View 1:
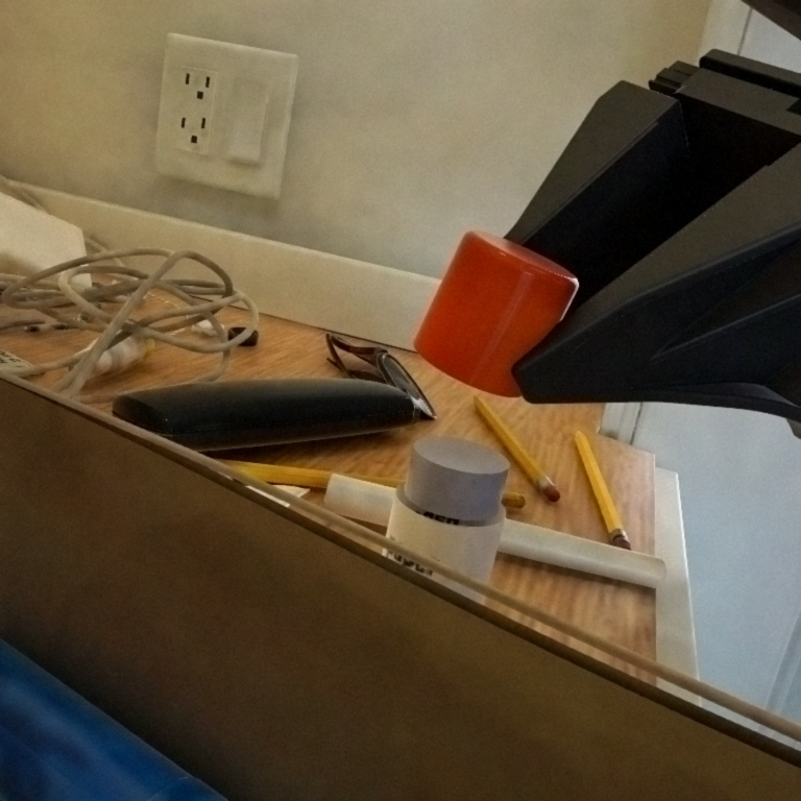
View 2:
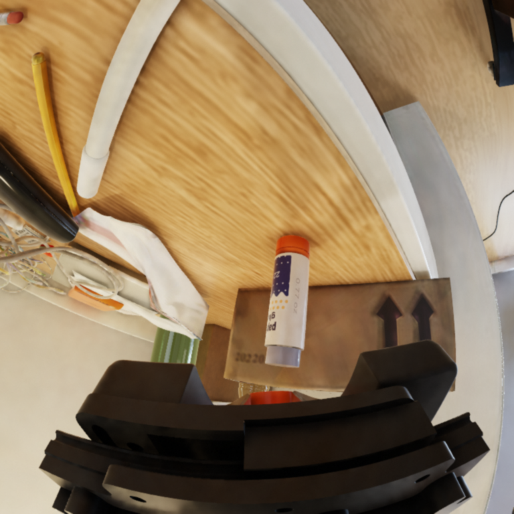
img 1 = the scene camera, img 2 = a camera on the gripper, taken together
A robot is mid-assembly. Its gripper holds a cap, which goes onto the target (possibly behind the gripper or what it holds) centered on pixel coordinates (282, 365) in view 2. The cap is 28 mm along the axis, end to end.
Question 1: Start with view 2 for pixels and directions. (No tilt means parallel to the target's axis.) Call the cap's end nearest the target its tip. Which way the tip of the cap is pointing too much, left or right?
It points too much to the left.

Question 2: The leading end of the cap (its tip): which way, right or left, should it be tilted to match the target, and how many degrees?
Right, 10.1°

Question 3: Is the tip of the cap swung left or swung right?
It's swung left.

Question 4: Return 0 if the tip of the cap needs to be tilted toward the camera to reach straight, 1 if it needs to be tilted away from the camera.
0

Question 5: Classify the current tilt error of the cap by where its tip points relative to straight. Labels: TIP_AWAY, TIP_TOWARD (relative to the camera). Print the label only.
TIP_AWAY

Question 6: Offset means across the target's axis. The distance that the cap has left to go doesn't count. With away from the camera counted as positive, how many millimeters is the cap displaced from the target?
-0.7 mm

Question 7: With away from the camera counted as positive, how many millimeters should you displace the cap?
0.7 mm

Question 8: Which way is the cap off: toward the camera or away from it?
Toward the camera, 0.7 mm.

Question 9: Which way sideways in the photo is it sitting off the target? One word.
left

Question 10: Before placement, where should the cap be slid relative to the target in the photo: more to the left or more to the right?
It should be slid more to the right.

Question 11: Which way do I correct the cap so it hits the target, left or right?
right
